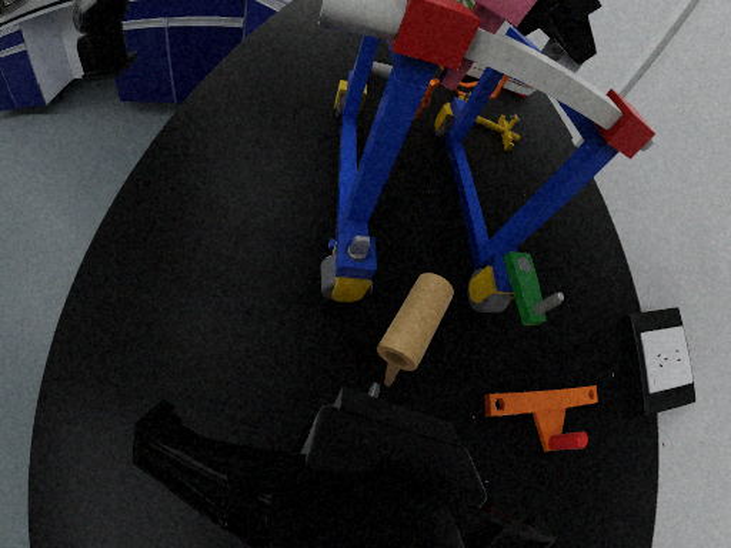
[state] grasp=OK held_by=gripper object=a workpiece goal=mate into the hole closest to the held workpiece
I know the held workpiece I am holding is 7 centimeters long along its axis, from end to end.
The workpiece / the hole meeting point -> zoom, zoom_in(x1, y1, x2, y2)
zoom_in(320, 290, 470, 440)
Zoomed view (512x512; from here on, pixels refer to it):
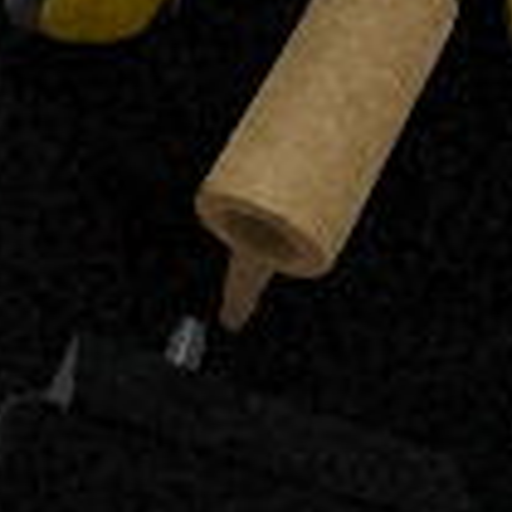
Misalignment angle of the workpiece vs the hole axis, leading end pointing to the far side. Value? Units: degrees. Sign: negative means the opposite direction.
2
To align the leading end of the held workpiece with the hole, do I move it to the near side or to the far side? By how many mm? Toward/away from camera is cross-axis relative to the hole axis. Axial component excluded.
Unclear from this view: probably between 8.0 mm to the near side and 3.0 mm to the far side. I'd look again from closer, or from another side.
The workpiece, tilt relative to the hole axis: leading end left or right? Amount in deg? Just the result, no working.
Left, 12°
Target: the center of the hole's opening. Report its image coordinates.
[260, 236]
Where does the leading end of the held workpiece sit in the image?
[193, 321]
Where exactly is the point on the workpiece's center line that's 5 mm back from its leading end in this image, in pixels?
[185, 346]
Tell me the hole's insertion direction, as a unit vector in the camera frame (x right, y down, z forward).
[0.50, -0.70, 0.51]
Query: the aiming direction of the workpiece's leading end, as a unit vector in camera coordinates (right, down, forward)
[0.30, -0.76, 0.57]
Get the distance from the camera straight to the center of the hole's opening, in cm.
19.5 cm
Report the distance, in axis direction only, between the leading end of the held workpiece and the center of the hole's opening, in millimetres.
18.0 mm
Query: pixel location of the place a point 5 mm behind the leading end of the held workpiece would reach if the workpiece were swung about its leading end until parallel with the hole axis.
[179, 344]
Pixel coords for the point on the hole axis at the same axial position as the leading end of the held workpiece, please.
[211, 320]
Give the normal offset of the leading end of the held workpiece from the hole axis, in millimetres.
6.7 mm
